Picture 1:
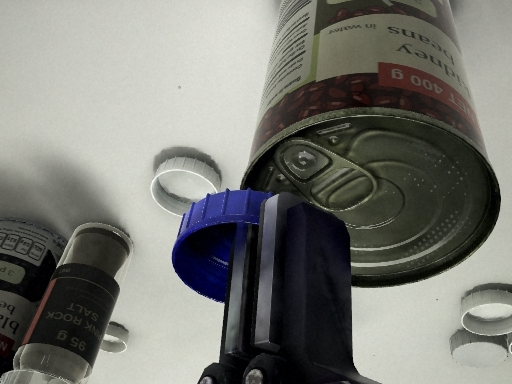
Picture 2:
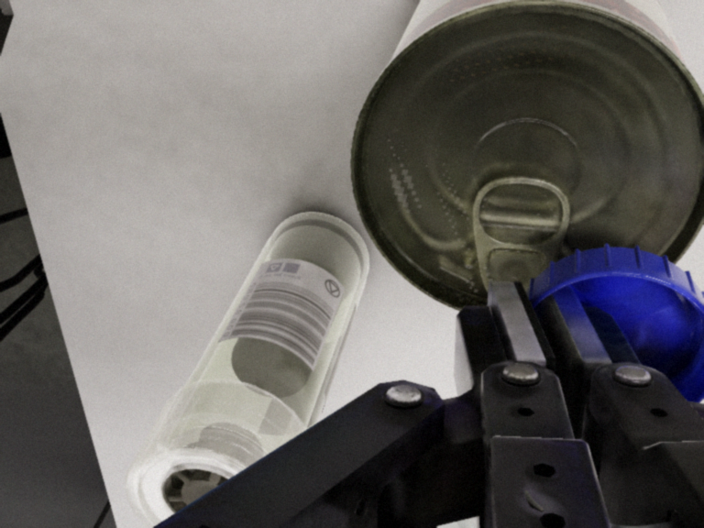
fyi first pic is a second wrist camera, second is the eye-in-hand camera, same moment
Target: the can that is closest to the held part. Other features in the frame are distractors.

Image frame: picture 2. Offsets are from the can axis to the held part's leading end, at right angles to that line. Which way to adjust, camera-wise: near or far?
Near.

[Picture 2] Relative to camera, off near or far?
Far

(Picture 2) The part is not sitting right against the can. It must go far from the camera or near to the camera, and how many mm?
Near to the camera, by 28 mm.

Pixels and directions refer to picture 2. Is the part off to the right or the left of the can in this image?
The right

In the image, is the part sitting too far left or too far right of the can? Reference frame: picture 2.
Right

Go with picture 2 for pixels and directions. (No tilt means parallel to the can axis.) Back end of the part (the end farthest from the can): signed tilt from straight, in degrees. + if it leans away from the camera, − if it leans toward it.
-2°

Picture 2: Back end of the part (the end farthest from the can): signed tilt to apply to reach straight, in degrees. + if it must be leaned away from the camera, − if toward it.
2°

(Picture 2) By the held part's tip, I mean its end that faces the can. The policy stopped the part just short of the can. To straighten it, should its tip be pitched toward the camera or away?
Its tip should be pitched toward the camera.
